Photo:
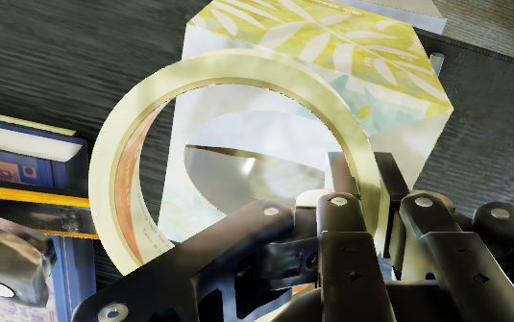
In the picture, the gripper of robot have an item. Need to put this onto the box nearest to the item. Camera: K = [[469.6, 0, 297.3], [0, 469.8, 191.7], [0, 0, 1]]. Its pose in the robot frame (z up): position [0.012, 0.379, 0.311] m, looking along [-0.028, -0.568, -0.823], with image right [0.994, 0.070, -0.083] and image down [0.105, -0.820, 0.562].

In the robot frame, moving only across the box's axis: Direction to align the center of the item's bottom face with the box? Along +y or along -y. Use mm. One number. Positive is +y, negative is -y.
-23

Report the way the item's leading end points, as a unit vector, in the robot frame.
[-0.07, -0.24, -0.97]

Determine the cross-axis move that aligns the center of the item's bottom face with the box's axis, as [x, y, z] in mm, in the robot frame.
[13.6, -23.1, 0.0]

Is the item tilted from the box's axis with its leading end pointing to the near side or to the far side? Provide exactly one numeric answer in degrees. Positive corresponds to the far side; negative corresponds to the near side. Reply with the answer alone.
14.6

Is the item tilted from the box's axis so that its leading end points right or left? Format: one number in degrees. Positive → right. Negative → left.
-1.4

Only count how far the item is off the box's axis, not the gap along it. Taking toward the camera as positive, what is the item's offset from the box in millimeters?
20 mm

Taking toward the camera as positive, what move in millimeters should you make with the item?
-20 mm
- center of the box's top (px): [286, 180]
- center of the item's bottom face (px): [242, 180]
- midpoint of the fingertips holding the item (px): [357, 176]
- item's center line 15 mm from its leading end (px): [238, 194]
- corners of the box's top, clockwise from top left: [185, 24], [454, 109], [358, 291], [154, 236]
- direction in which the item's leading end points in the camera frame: [0.00, -0.35, 0.94]
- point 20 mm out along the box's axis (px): [281, 205]
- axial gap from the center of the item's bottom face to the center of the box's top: 38 mm
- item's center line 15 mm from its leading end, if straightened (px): [235, 204]
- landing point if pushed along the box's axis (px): [258, 133]
